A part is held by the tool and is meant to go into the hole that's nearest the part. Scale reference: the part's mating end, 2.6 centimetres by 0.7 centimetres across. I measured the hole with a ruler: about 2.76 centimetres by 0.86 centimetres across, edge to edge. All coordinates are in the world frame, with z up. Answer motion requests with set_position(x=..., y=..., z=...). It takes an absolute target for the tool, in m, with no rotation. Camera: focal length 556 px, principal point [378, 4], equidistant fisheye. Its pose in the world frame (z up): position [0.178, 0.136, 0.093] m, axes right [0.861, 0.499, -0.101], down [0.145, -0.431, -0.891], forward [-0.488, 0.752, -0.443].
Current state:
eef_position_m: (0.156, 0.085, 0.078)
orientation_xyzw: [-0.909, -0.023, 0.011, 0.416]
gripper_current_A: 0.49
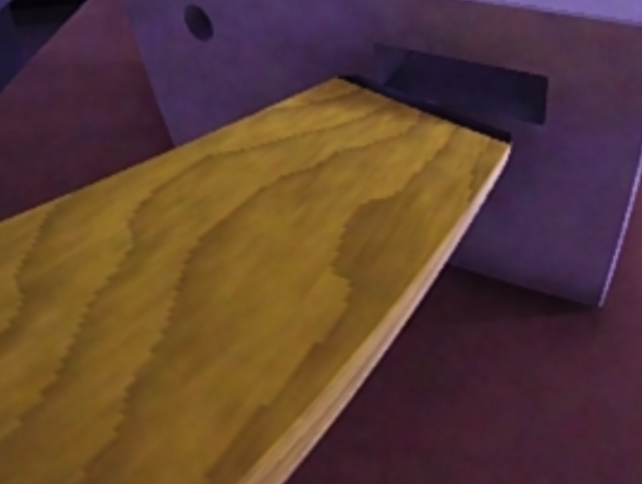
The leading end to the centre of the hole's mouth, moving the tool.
set_position(x=0.157, y=0.092, z=0.078)

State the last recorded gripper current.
0.49 A
